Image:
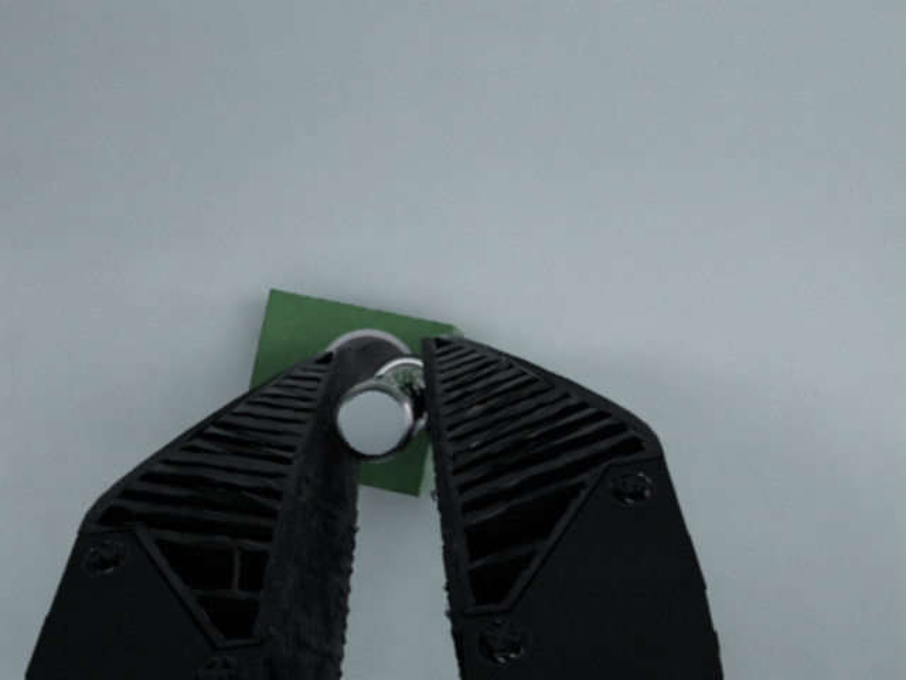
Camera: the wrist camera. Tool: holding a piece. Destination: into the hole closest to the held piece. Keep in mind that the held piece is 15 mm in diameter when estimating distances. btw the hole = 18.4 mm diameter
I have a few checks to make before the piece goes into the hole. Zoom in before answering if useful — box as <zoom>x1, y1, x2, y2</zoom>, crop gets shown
<zoom>270, 260, 560, 550</zoom>
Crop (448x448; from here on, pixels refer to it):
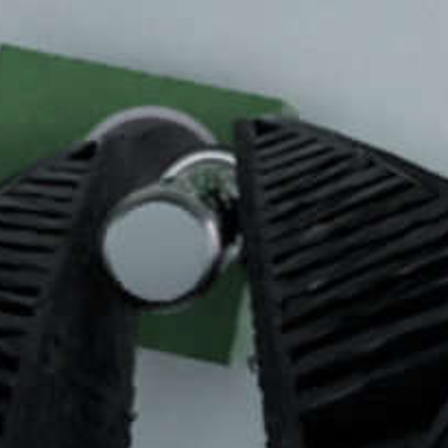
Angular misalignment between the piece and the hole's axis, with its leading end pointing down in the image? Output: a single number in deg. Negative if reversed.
-4
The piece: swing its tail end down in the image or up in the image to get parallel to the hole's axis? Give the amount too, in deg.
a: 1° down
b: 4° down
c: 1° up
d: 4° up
d
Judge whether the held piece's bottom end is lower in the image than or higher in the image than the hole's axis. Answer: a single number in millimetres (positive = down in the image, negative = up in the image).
2
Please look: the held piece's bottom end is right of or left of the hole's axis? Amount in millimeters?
Right, 8 mm
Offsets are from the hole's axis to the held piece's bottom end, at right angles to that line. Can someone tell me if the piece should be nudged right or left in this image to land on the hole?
It should be nudged left.
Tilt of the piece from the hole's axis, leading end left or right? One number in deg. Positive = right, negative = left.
-3
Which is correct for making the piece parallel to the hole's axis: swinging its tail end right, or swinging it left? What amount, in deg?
Left, 3°
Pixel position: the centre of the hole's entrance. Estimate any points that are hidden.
(149, 190)
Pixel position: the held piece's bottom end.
(212, 205)
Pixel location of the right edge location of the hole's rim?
(222, 190)
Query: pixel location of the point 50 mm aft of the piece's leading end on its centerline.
(168, 243)
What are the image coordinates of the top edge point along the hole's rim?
(149, 116)
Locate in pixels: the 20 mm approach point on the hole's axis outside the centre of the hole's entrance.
(116, 187)
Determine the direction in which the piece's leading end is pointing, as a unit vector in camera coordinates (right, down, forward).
[0.03, -0.01, 1.00]
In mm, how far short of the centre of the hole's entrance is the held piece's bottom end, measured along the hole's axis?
Can't tell exactly when looking along the axis: roughly 0 to 6 mm. A side view would help.
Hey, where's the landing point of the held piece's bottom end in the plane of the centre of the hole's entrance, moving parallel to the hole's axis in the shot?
(215, 205)
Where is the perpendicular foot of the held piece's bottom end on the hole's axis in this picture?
(145, 190)
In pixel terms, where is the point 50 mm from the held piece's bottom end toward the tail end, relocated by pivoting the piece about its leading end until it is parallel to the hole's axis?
(136, 202)
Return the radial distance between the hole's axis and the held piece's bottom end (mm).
9 mm
